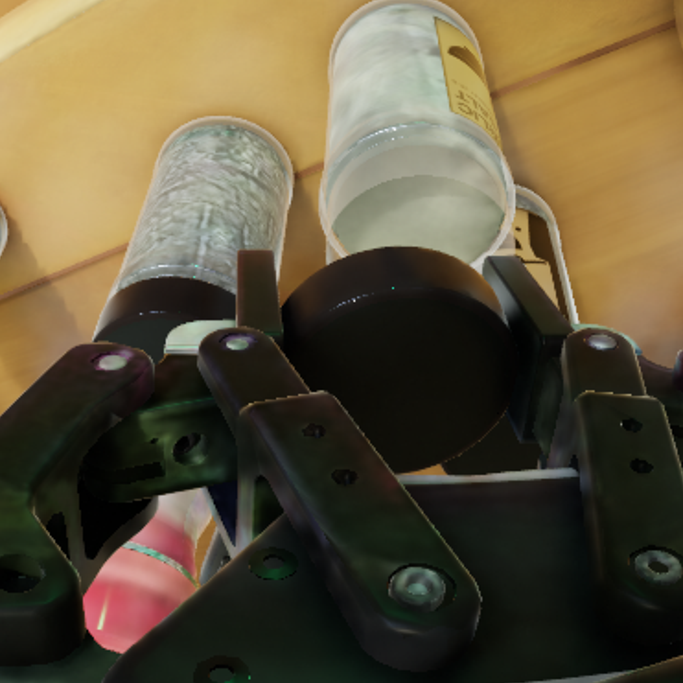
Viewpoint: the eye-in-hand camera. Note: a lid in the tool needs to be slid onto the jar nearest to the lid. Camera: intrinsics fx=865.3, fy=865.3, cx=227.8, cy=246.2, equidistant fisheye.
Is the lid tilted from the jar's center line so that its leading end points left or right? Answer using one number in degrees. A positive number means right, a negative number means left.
-9

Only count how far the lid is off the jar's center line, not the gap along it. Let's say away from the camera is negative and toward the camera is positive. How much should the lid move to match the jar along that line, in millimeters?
+0.9 mm

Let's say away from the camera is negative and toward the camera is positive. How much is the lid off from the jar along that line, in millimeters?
-0.9 mm

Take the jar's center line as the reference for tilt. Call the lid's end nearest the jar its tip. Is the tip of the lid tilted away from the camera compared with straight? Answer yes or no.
yes

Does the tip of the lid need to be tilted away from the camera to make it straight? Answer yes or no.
no

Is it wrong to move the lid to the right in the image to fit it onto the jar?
No

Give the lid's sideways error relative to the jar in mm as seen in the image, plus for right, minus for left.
-7.1 mm

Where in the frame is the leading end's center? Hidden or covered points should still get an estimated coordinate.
(387, 346)

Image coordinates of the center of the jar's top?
(417, 216)

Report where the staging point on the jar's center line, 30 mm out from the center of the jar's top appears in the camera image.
(423, 310)

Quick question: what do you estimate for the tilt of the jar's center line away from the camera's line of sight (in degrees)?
37

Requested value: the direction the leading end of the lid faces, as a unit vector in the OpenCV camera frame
[0.00, -0.54, 0.84]

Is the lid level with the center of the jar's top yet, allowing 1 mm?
no

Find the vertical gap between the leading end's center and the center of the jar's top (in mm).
38.5

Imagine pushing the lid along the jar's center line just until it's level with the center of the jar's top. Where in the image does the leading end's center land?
(386, 221)

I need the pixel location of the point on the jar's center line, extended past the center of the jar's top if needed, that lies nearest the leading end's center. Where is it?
(425, 341)
